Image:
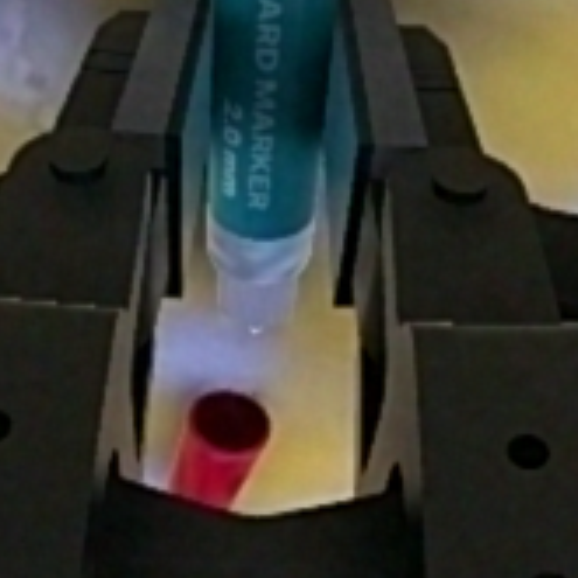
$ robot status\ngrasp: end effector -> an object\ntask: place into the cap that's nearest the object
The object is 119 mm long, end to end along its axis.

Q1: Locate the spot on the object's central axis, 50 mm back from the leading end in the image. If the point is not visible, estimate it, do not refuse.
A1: (268, 75)

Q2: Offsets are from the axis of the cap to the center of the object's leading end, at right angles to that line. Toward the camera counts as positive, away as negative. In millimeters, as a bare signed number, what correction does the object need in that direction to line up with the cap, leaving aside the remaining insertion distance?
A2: -3

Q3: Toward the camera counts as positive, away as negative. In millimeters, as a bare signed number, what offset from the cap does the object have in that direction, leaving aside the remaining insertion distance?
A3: 3

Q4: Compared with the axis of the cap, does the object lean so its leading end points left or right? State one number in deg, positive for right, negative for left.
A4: 10

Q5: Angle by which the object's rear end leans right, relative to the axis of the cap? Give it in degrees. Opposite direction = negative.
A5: -10

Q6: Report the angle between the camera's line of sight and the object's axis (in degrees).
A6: 41°

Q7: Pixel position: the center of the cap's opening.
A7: (230, 421)

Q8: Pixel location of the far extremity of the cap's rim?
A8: (239, 396)

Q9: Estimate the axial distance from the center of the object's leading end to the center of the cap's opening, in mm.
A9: 32 mm

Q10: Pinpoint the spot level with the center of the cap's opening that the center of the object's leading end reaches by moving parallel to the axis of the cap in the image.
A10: (216, 430)

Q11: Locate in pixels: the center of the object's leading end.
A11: (254, 329)
